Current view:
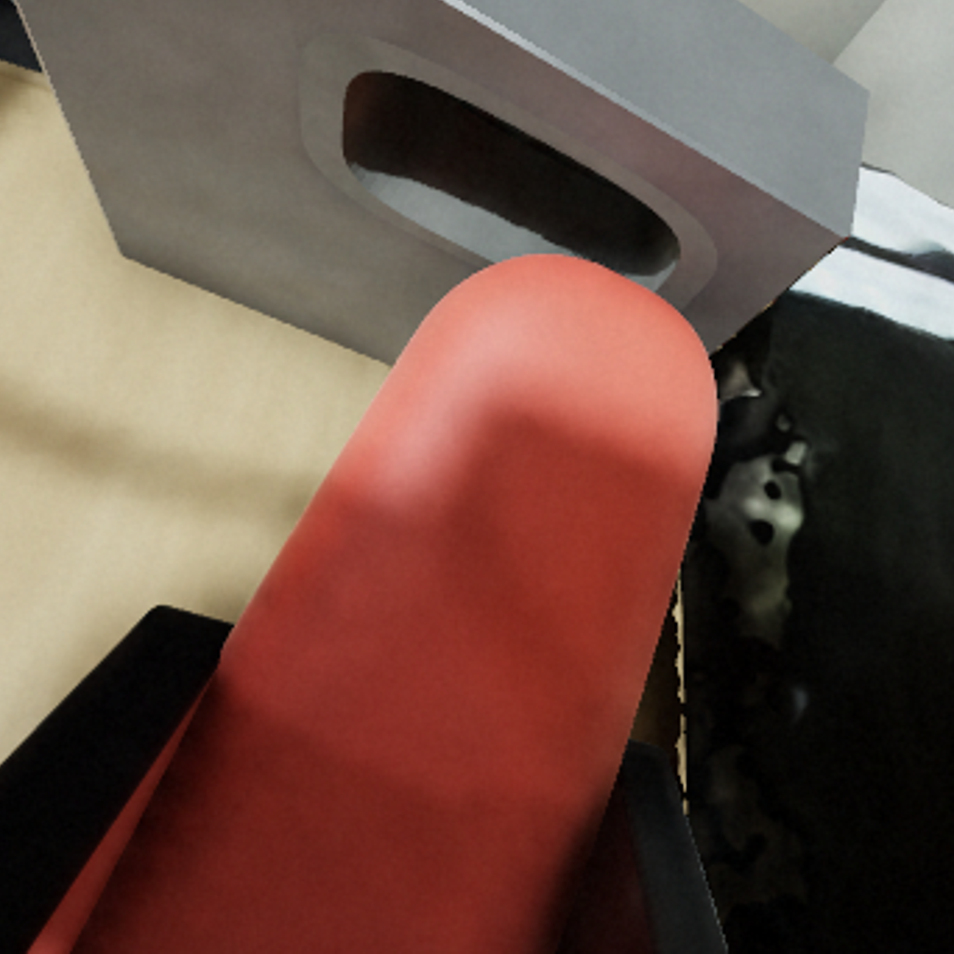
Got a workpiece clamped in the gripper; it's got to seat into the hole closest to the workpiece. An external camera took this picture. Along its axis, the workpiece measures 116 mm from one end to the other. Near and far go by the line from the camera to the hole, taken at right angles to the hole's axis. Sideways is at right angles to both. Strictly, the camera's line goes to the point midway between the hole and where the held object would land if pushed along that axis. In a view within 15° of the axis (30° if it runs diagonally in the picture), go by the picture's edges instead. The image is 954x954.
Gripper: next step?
Swing the workpiece's back end 2 degrees right and 18 degrees closer to the camera, pivoting on its leading end. Move the workpiece 13.9 mm left. Then slide it straight in.
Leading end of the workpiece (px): [616, 287]
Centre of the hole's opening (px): [514, 208]
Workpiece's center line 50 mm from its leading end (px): [426, 721]
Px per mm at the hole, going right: 9.3
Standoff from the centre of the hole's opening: 3.8 mm
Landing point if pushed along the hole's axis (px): [625, 263]
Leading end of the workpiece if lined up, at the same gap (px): [503, 233]
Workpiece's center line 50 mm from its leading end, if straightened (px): [452, 760]
